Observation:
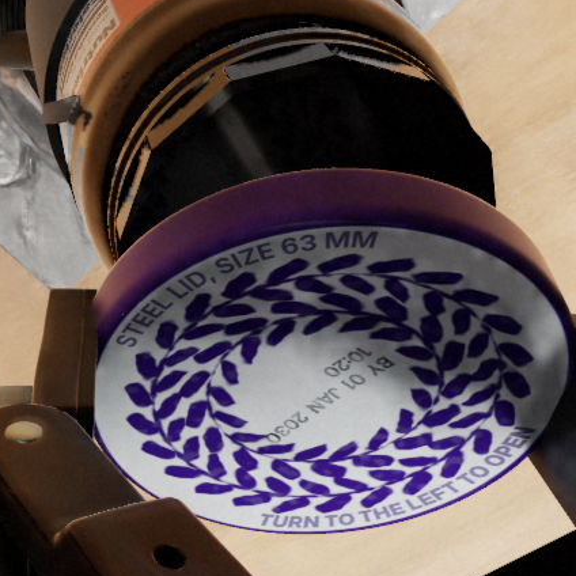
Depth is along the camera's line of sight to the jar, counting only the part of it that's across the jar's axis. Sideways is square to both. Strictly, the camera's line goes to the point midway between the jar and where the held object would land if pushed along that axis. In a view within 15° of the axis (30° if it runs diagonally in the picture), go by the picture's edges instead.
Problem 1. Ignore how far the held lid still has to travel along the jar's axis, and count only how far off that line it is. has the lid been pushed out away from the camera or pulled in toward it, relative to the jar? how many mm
pushed out away from the camera, 4.1 mm
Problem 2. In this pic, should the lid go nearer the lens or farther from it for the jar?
Nearer
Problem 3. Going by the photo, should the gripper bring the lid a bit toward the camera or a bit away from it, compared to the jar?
A bit toward the camera, 4.1 mm.
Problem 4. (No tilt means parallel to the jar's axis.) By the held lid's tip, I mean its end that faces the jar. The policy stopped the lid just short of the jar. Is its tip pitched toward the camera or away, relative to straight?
Its tip is pitched toward the camera.
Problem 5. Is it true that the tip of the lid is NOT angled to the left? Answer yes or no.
yes
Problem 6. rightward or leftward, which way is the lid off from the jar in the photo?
leftward
